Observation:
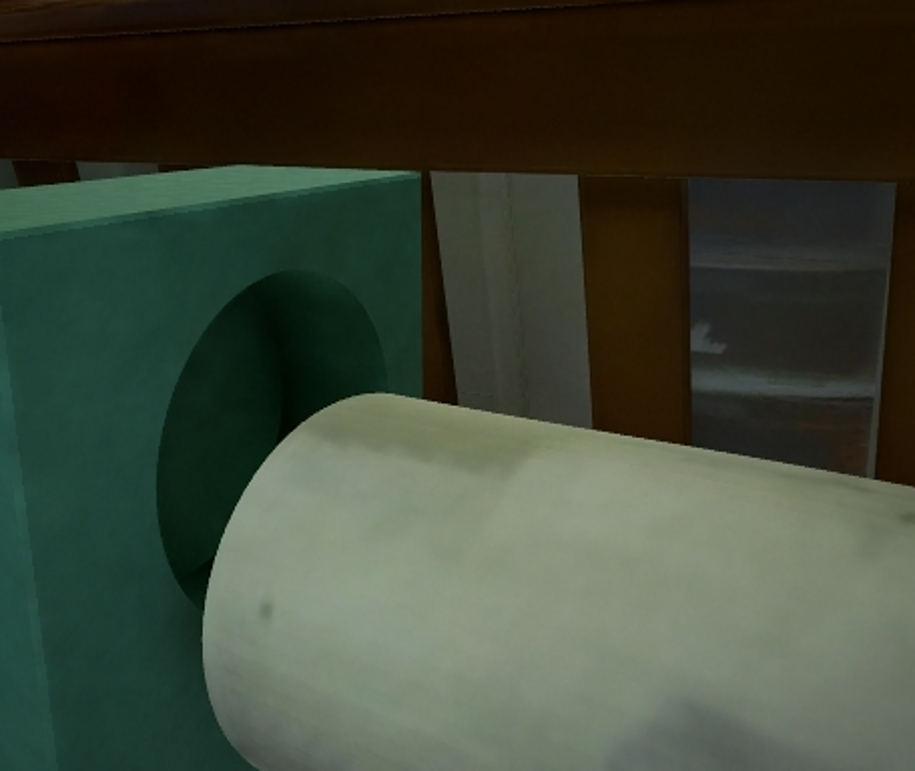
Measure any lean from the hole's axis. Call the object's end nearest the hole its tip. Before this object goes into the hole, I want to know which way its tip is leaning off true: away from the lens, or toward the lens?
Away from the lens
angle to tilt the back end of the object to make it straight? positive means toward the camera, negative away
-7.5°
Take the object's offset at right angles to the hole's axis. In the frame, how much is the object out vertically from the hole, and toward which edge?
19 mm, toward the bottom edge
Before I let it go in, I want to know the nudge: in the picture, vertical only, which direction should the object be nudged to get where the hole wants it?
Up
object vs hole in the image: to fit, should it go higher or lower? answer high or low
high
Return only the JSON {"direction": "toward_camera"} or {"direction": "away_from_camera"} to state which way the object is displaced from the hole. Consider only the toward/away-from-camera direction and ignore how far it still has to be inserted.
{"direction": "toward_camera"}
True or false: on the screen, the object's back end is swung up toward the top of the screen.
False
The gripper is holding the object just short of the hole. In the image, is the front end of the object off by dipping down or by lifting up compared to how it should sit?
up
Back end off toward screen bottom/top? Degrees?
Toward screen bottom, 1.6°
